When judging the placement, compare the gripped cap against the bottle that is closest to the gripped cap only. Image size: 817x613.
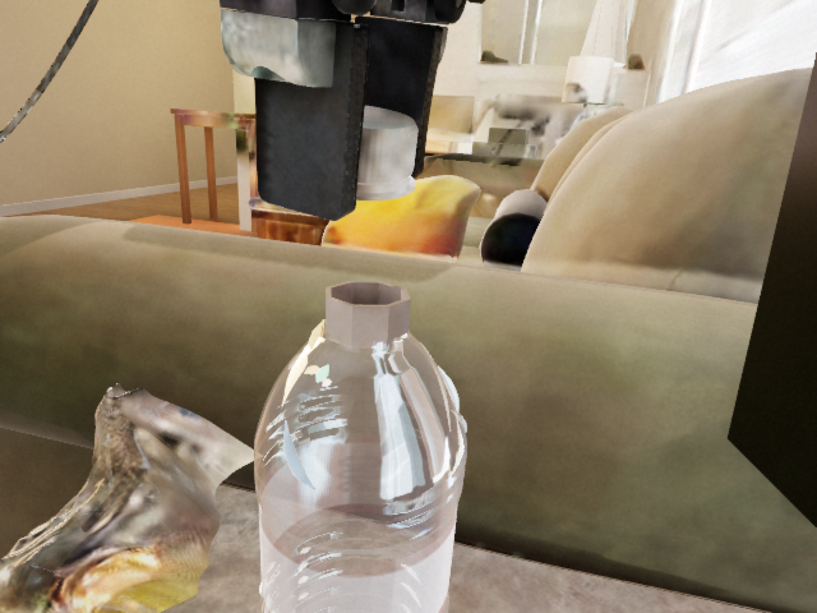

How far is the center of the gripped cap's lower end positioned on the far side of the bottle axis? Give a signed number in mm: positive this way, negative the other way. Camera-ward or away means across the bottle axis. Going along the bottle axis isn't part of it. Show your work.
Leading end at (353,180), bottle at (367,292)
Gap along the axis ≈ 30.7 mm
Pushed straight on, it lands at (350,297)
Its miss has a component of 5.3 px closer to the camera
Scale that way ≈ 1.14 px/mm
Offset = 5.3 / 1.14 = 4.6 mm
Final answer: -4.6
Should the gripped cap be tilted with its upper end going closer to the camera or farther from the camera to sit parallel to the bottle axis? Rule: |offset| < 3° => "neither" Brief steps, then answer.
If it were straight, the gripped cap would be seen about 84° from end-on
It's seen about 73° from end-on
Its upper end leans 84 - 73 = 11° closer to the camera, so its leading end points farther from the camera
Final answer: Farther
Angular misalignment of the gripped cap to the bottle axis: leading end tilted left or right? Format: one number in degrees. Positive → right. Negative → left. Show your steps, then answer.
Leading end at (353,180)
10 mm back along its center line: (356,139)
If it were straight, that would be at (355,138)
The difference has a component of 1.9 px right
At about 4.19 px/mm, that's 1.9 / 4.19 = 0.5 mm
Its upper end leans asin(0.5 / 10) = 3° that way, so its leading end points left
Final answer: -3
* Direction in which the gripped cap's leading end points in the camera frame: [-0.12, 0.86, 0.50]
